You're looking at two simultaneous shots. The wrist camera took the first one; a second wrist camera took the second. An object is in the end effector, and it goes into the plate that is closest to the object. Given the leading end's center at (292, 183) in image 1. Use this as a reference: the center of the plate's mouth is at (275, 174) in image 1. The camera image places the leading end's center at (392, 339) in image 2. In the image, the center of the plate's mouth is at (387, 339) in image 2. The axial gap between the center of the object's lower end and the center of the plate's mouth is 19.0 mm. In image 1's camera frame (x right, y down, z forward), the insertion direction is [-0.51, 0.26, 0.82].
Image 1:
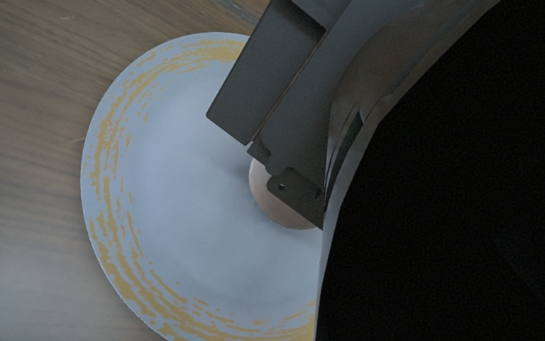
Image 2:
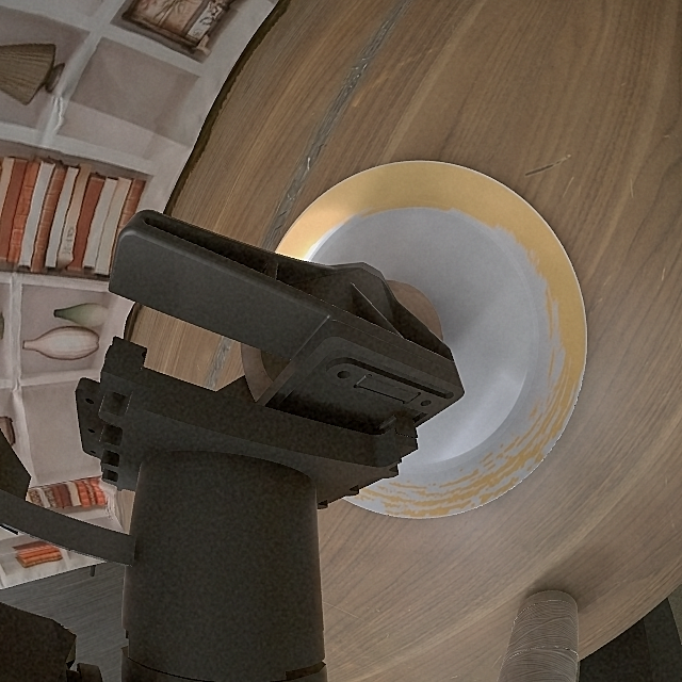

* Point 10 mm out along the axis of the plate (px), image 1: (282, 171)
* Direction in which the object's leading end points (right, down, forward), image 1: [-0.39, 0.42, 0.82]
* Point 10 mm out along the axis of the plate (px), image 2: (381, 339)
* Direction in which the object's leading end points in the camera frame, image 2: [0.68, -0.07, 0.73]
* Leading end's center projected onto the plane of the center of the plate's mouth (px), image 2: (403, 339)
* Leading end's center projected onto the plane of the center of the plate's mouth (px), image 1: (279, 188)
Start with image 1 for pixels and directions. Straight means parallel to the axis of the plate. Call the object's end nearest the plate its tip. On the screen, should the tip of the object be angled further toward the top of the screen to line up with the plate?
Yes
